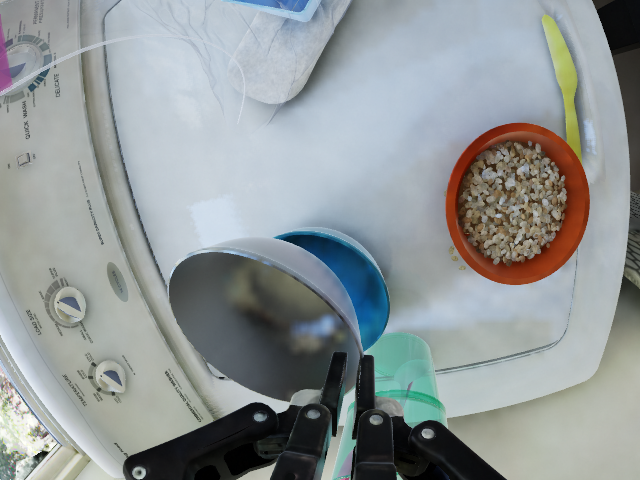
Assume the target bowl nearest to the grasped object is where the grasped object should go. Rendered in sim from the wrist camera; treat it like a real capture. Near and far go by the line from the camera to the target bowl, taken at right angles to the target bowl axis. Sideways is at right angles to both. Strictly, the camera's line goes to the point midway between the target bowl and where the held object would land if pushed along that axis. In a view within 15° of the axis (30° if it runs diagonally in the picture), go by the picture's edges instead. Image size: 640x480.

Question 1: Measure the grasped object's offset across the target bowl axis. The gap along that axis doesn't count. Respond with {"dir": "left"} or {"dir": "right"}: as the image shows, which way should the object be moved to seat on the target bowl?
{"dir": "right"}
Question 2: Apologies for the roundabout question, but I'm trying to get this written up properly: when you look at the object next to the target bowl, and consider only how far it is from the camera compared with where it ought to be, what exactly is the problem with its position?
It's too close to the camera
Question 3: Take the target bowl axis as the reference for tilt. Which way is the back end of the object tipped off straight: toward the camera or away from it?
The back end is tipped away from the camera.
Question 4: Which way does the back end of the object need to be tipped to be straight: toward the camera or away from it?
The back end needs to be tipped toward the camera.
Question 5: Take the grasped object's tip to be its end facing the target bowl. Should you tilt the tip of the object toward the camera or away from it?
away
